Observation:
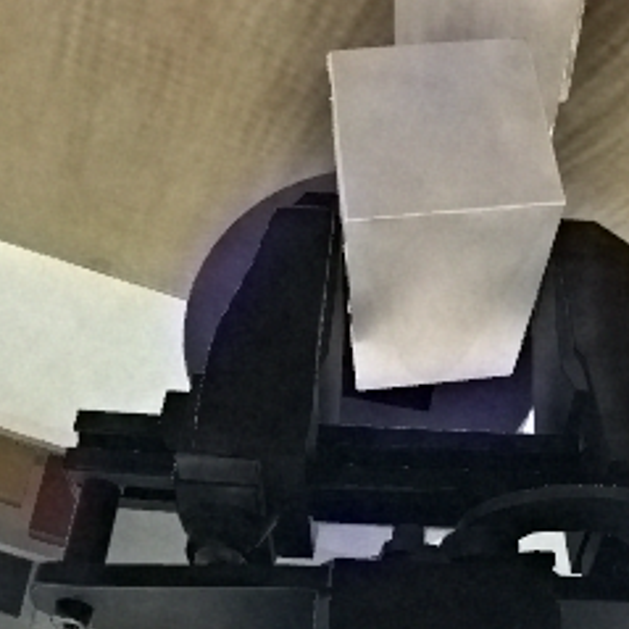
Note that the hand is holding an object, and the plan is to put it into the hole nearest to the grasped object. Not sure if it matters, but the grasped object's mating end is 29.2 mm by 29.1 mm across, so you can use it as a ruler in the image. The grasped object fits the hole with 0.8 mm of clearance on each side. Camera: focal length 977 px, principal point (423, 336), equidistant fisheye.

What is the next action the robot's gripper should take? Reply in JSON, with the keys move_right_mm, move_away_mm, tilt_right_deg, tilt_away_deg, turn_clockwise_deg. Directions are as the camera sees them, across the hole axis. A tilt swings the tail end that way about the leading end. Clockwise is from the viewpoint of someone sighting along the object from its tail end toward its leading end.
{"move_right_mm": -11.6, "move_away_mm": -1.0, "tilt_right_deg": 0, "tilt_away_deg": 0, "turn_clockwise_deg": 18}

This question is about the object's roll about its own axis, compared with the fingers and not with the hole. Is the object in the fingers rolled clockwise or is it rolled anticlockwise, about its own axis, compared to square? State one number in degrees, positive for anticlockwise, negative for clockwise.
9

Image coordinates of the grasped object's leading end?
(425, 313)

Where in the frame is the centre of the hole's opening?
(365, 323)

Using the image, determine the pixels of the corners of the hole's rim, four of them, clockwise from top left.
(306, 241), (457, 268), (428, 412), (269, 381)

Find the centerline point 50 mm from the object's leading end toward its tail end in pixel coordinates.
(437, 169)

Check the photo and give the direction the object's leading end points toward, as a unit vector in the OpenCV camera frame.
[-0.03, 0.40, 0.92]

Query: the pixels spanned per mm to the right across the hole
5.2

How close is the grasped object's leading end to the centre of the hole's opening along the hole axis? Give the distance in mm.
3 mm

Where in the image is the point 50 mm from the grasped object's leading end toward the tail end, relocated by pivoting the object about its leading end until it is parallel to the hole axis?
(435, 171)

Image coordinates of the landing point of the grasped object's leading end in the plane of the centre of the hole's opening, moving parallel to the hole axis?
(425, 319)
